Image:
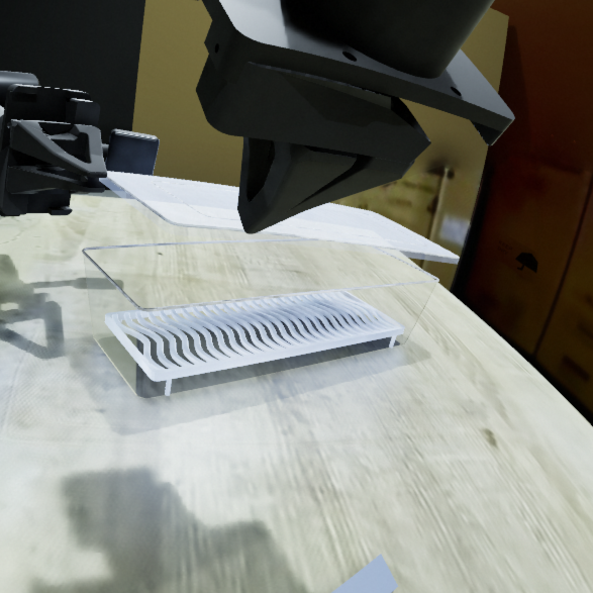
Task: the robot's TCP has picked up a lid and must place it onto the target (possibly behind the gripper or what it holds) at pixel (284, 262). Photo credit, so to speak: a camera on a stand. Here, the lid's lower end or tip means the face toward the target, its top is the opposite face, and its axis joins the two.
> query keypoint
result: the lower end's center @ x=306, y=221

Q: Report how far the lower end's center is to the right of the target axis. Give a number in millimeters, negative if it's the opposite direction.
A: 9.9
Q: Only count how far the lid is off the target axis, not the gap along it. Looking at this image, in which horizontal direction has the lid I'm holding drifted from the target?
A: To the right.
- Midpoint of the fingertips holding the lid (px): x=96, y=182
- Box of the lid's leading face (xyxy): [96, 178, 459, 264]
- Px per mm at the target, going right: 1.4
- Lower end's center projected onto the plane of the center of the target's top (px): x=297, y=262
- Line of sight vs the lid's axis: 79°
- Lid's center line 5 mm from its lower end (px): x=308, y=215
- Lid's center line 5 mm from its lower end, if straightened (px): x=307, y=215
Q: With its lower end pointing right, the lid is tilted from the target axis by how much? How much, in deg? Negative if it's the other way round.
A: -6
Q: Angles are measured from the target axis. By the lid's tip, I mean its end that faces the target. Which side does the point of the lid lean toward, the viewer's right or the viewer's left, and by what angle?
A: The viewer's left, 6°
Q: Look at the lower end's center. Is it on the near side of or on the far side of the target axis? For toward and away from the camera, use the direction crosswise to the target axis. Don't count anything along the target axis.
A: Far side
